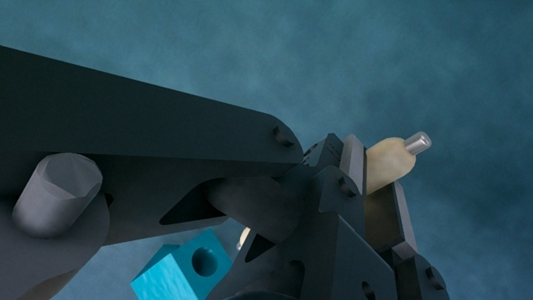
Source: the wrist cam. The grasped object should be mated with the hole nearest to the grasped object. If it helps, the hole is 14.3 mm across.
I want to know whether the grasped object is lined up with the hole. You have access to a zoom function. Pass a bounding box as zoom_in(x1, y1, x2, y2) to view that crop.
zoom_in(180, 190, 290, 300)
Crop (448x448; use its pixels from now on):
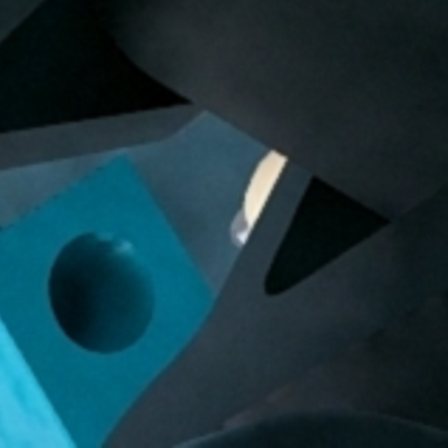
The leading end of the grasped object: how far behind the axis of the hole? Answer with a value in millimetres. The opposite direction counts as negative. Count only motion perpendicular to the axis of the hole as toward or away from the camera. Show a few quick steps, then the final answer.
Leading end at (240, 235), hole at (103, 291)
Gap along the axis ≈ 15.3 mm
Pushed straight in, it lands at (173, 274)
Its miss has a component of 70.6 px away from the viewer
Scale that way ≈ 7.05 px/mm
Offset = 70.6 / 7.05 = 10.0 mm
So: 10.0
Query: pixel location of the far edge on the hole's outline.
(147, 264)
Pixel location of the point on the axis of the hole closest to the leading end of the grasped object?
(168, 250)
